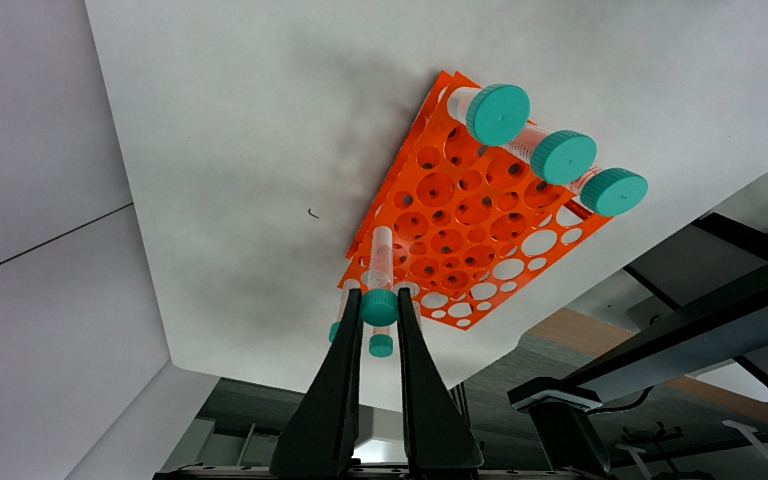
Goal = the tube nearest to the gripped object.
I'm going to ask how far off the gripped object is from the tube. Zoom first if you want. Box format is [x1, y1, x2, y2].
[340, 250, 440, 350]
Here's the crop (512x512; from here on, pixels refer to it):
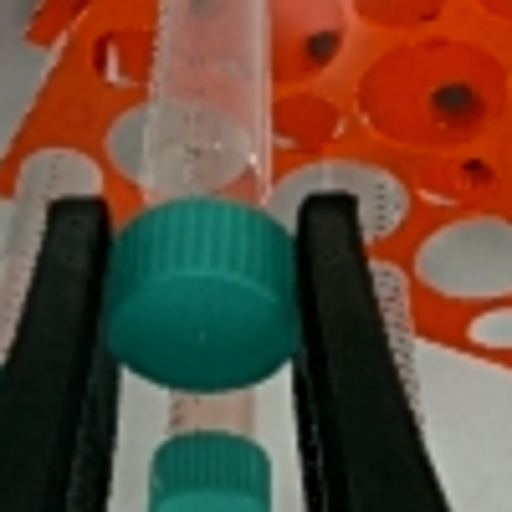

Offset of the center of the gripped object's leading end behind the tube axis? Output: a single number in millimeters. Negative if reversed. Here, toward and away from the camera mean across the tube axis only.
-5.6

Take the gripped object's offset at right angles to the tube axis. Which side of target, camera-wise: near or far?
Near.

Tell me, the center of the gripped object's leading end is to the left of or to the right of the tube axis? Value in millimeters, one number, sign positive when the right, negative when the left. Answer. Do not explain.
+0.5

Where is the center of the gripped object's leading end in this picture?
(205, 259)

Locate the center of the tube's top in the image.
(204, 187)

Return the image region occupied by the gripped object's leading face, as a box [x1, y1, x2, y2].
[110, 194, 300, 317]

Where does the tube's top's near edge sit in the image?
(207, 141)

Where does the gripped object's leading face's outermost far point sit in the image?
(202, 317)

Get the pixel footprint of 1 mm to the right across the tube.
7.8

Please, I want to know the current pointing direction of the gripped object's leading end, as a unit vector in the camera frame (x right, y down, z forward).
[0.03, -0.59, 0.81]

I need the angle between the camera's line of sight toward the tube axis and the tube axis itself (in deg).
48

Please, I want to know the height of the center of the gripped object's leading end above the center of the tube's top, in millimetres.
15.7

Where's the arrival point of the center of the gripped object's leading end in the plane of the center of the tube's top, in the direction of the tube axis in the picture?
(210, 157)

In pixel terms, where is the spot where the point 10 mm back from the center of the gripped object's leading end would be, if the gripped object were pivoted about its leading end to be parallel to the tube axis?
(201, 335)

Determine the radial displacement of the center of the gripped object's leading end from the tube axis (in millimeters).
5.7
